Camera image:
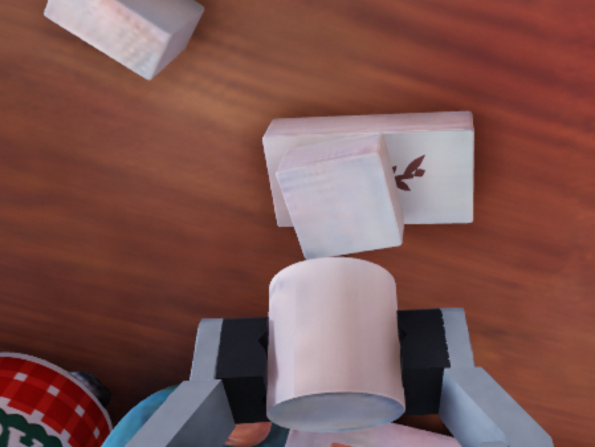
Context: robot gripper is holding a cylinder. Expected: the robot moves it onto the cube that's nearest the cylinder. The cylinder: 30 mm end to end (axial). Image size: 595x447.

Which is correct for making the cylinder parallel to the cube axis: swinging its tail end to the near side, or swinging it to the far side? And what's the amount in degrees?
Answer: 25° to the near side
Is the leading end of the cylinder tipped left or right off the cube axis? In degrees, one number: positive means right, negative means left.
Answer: -13
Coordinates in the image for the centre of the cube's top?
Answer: (340, 210)
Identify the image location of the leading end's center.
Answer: (332, 287)
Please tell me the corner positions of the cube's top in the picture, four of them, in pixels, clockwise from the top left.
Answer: (273, 172), (379, 152), (403, 246), (305, 261)
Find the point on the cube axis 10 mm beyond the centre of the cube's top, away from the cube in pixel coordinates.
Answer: (335, 228)
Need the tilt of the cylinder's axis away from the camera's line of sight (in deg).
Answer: 63
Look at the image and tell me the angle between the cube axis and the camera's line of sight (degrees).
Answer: 31
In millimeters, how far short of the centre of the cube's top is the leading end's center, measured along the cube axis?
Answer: 38.2 mm
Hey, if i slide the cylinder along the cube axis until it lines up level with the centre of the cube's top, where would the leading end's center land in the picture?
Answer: (351, 206)
